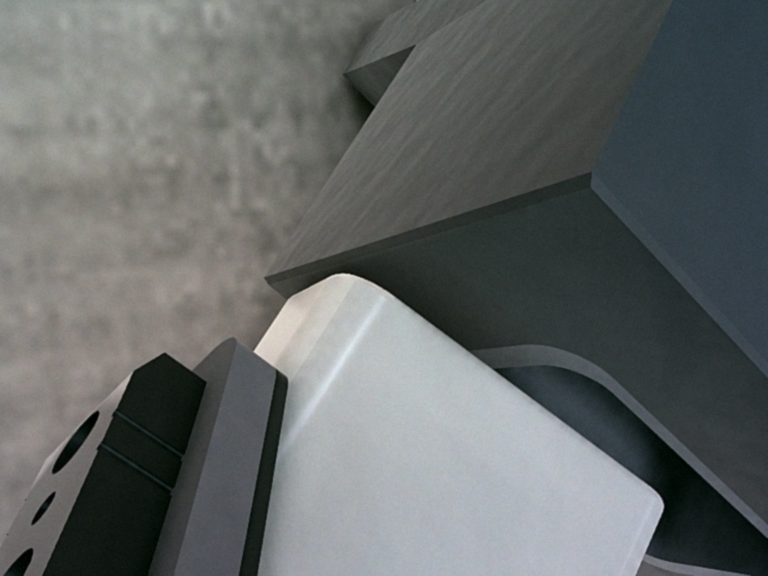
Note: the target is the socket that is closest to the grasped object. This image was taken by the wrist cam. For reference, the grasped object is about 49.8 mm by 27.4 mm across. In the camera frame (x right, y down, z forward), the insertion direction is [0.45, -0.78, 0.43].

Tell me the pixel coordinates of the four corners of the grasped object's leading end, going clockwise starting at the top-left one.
(281, 298), (352, 261), (686, 510), (554, 493)
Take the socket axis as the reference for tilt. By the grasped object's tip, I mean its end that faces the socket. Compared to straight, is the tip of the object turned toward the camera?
Yes
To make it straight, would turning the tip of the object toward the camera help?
No
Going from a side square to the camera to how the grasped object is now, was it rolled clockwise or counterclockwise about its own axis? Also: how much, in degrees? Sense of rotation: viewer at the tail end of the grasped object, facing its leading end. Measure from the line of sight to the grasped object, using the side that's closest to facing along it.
24° clockwise
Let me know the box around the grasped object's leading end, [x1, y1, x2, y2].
[281, 261, 686, 510]
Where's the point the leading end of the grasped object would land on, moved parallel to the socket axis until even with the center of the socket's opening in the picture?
(478, 381)
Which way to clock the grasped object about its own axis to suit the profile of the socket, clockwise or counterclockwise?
clockwise
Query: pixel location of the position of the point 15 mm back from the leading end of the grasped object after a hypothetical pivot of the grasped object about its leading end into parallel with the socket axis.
(419, 504)
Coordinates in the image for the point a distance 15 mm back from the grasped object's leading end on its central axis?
(413, 503)
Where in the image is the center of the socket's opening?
(616, 478)
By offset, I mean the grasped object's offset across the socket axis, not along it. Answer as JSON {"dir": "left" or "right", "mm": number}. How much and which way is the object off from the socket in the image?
{"dir": "left", "mm": 20.7}
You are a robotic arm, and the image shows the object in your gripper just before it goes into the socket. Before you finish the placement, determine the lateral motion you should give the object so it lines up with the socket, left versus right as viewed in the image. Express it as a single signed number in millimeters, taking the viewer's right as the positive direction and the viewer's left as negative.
+20.7 mm
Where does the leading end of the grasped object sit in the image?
(471, 397)
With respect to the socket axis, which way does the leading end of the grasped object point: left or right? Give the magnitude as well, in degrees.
3° right
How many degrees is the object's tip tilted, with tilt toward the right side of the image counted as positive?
3°
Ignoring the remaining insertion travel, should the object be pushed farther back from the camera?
Yes.
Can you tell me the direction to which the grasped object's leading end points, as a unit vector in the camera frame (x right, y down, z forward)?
[0.50, -0.80, 0.34]
